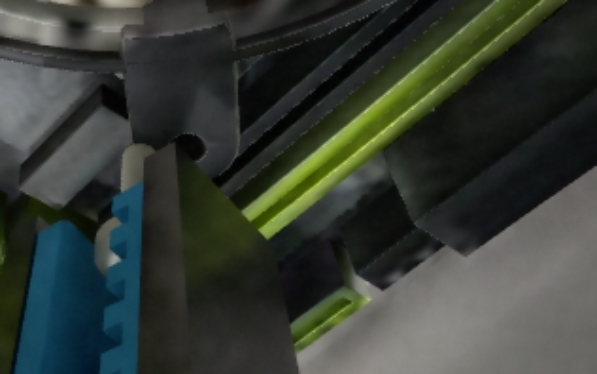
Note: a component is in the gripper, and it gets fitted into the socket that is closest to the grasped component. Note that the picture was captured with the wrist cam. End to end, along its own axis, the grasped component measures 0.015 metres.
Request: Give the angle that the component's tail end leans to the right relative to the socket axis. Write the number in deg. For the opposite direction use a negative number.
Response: -5
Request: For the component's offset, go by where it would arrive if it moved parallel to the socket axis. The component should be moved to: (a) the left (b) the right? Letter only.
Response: b
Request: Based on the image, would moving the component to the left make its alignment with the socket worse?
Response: Yes
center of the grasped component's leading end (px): (140, 154)
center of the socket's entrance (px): (186, 149)
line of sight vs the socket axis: 43°
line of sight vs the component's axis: 43°
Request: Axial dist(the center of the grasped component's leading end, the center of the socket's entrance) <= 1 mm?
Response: yes
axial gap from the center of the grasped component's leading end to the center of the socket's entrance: 0.5 mm
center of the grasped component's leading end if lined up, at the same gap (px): (187, 152)
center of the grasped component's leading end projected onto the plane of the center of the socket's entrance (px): (139, 151)
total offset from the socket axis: 5.3 mm
